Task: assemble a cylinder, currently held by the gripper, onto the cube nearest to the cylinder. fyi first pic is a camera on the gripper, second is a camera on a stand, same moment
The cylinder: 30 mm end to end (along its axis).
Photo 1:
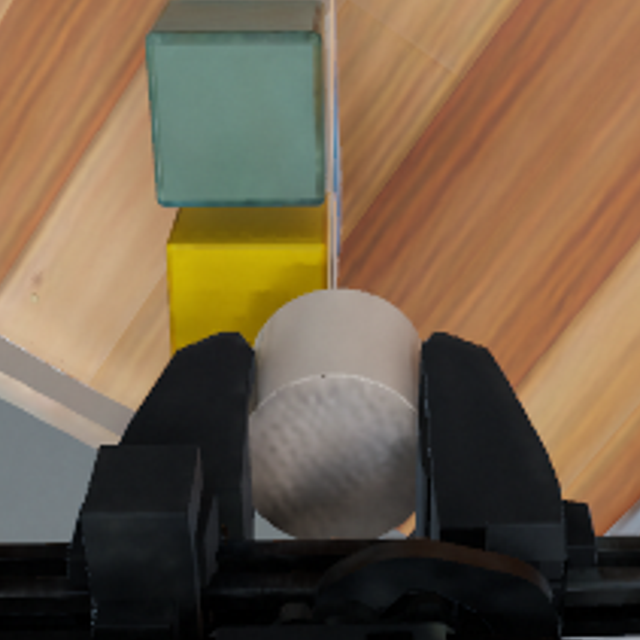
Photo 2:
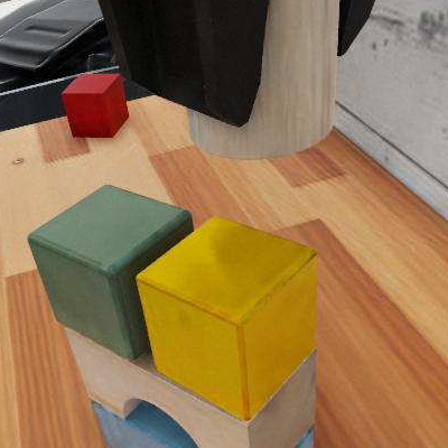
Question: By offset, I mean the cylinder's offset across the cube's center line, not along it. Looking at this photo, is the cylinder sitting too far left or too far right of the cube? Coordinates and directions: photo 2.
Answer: It's sitting too far right.

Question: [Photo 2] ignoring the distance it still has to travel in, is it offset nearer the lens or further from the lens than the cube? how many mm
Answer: further from the lens, 14.0 mm
